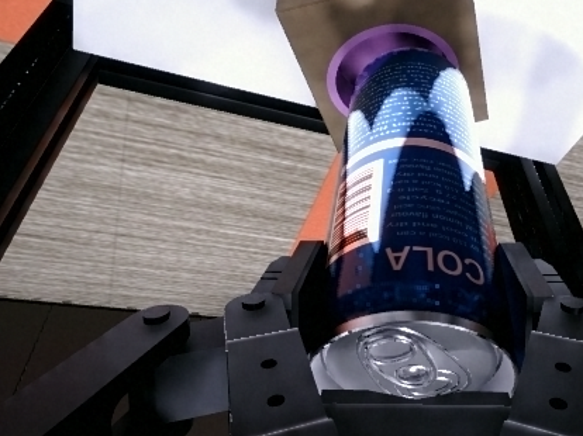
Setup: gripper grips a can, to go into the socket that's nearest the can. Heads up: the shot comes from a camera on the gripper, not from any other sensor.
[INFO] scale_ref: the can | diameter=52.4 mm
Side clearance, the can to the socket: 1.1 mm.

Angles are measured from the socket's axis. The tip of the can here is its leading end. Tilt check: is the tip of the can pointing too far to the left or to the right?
right
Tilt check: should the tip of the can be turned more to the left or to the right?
left
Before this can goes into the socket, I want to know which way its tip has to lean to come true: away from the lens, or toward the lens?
Toward the lens
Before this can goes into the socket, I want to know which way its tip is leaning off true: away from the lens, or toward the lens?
Away from the lens
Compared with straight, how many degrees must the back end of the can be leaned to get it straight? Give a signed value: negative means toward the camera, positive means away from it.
+9°
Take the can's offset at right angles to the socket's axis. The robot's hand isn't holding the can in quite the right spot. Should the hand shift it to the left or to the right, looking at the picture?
It should shift it to the left.
